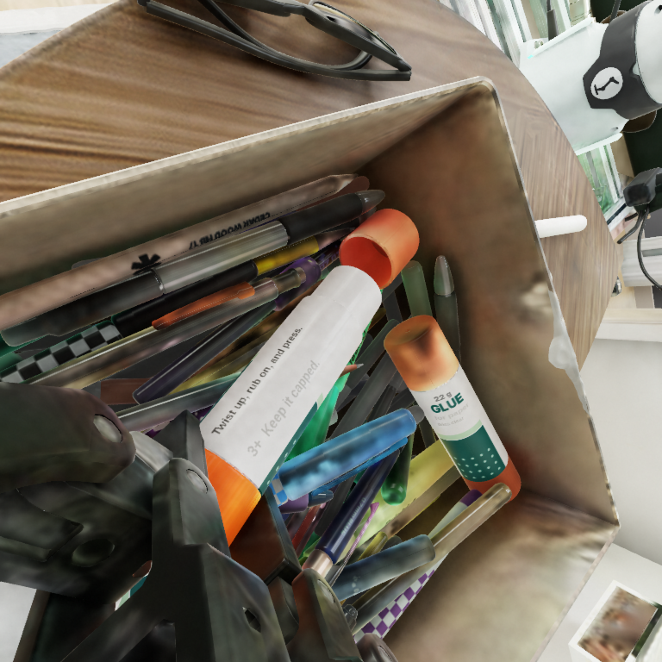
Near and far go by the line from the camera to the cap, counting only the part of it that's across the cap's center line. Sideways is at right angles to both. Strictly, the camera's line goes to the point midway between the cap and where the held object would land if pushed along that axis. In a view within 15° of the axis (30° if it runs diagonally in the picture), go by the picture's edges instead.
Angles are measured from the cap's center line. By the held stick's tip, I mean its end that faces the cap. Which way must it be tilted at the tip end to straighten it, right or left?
right
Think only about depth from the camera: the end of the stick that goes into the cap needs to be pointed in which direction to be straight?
Away from the camera
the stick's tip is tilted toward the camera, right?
yes
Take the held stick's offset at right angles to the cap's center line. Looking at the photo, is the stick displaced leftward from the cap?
No
